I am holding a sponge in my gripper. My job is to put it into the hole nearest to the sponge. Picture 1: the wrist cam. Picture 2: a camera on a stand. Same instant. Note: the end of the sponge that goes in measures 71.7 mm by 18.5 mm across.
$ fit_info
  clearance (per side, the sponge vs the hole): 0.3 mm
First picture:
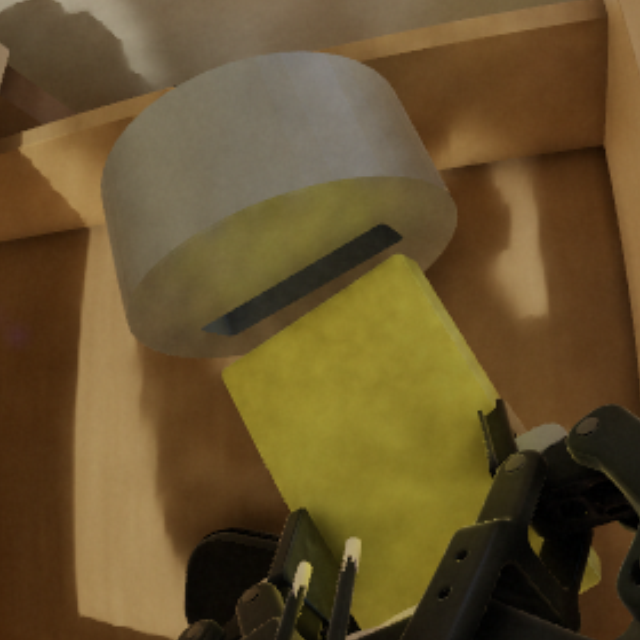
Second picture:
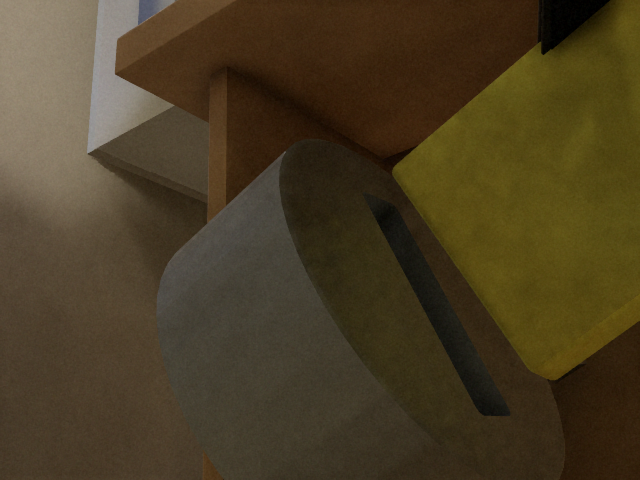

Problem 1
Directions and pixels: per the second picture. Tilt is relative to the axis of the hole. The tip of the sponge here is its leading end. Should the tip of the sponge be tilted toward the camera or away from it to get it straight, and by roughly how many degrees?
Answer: Away from the camera, 8.8°
